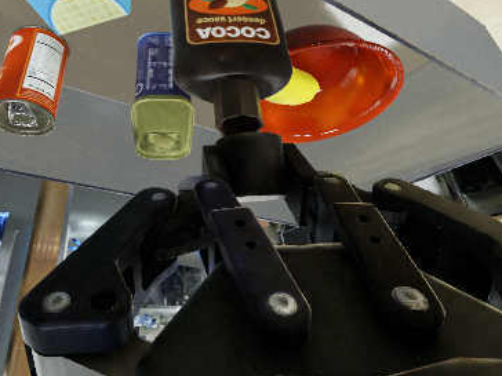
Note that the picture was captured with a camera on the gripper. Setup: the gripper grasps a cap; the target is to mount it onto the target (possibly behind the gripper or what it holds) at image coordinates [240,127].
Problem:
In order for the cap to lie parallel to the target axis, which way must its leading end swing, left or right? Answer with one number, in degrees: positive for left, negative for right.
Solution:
3
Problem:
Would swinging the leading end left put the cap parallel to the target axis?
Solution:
yes
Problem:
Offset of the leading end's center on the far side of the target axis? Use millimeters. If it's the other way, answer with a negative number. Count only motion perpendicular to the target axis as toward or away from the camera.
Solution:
-16.5
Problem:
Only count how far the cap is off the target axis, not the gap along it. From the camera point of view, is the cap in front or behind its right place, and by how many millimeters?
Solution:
In front, 16.5 mm
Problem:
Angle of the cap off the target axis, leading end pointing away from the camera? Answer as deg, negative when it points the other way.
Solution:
-16
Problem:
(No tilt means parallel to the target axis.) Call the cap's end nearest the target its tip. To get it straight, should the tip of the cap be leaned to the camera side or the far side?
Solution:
Lean it 16° to the far side.
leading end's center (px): (247, 140)
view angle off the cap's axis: 76°
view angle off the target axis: 58°
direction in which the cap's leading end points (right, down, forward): [-0.04, -0.96, 0.29]
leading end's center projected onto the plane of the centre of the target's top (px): (243, 108)
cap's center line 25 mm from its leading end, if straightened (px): (255, 191)
